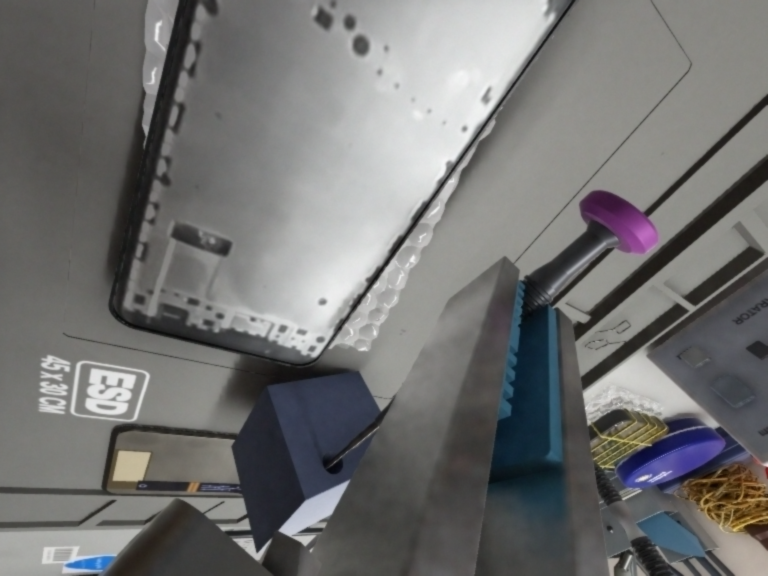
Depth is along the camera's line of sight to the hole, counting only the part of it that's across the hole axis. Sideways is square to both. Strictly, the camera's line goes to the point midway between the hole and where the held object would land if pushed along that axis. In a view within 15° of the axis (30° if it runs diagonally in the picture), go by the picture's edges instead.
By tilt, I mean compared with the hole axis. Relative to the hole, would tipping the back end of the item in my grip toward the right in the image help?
No

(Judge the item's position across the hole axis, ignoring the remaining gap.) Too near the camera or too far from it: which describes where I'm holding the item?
Too near the camera.

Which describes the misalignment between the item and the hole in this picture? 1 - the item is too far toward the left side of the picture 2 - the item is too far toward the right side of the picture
1

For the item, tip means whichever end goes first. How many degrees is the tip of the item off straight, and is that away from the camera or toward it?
11°, toward the camera

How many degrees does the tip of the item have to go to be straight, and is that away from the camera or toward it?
11°, away from the camera

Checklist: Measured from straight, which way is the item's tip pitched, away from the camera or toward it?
The tip is pitched 11° toward the camera.
